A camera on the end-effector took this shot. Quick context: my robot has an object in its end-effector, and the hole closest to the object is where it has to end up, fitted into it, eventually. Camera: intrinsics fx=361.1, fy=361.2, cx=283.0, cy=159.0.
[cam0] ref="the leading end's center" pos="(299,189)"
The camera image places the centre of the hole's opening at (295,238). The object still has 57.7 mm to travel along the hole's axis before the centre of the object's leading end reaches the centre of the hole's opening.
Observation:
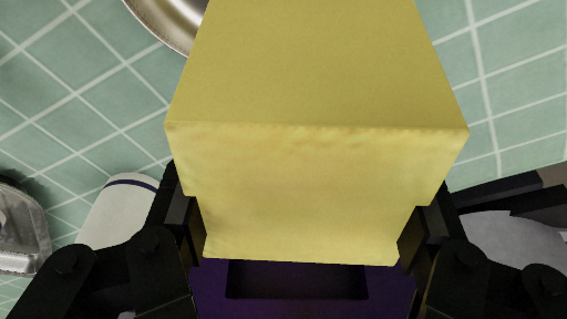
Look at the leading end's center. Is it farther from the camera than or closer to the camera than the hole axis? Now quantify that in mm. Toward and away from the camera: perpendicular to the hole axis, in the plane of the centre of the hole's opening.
9.4 mm closer
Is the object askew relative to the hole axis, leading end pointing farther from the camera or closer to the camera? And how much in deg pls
1 deg farther
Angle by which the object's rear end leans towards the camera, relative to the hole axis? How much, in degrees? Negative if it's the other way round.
1
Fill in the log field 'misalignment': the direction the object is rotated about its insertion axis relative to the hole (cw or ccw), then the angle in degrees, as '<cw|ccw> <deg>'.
cw 2
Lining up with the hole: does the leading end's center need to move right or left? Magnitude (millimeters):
0.2 mm right
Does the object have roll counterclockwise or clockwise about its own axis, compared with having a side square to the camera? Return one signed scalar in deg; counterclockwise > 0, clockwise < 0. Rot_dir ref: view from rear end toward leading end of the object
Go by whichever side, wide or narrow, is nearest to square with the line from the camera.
4
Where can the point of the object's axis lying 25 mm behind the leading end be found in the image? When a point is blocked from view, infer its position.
(303,150)
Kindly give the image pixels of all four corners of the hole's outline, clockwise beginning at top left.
(236,189), (352,190), (369,299), (224,298)
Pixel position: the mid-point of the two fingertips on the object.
(303,164)
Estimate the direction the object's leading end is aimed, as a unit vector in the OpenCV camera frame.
[-0.03, 0.66, 0.75]
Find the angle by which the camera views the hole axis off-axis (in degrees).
30
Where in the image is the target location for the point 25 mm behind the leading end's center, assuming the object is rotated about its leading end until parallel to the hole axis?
(302,149)
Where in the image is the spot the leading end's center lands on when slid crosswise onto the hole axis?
(300,173)
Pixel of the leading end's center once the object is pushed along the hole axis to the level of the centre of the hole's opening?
(294,253)
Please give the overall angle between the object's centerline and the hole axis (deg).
1
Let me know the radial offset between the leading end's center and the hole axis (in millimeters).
9.4
